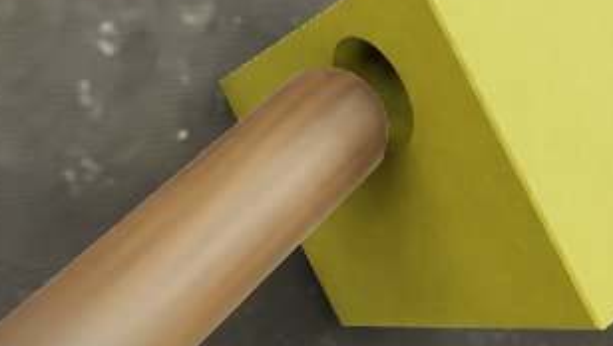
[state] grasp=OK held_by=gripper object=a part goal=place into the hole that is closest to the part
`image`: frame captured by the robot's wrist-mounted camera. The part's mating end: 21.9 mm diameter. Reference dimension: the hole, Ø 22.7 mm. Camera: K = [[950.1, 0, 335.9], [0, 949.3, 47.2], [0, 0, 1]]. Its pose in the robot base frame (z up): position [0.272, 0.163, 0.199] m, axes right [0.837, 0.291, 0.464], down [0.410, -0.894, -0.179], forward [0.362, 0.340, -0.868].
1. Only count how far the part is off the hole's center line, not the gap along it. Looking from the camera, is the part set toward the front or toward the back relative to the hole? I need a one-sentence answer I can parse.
It is set toward the back.
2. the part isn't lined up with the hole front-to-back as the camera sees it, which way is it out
back, away from the camera
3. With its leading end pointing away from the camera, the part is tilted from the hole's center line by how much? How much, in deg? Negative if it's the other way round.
+11
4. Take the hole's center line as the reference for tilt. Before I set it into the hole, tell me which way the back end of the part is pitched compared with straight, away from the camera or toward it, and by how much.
Toward the camera by 11°
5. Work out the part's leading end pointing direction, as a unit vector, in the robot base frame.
[0.53, 0.82, -0.21]
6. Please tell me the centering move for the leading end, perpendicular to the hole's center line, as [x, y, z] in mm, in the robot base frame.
[-0.5, 0.4, 3.3]
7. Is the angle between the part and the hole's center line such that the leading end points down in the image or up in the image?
up
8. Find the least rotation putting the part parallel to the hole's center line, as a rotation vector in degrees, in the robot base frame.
[9, -8, -10]
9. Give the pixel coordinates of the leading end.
(350, 107)
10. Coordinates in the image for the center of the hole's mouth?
(371, 94)
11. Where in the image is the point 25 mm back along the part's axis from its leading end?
(263, 186)
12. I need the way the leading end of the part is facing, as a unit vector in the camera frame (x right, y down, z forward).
[0.58, -0.48, 0.66]
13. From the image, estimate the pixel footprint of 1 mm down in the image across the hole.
5.5
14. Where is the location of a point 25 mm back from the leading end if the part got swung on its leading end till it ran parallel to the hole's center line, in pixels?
(236, 168)
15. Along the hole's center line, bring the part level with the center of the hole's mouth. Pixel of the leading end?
(363, 99)
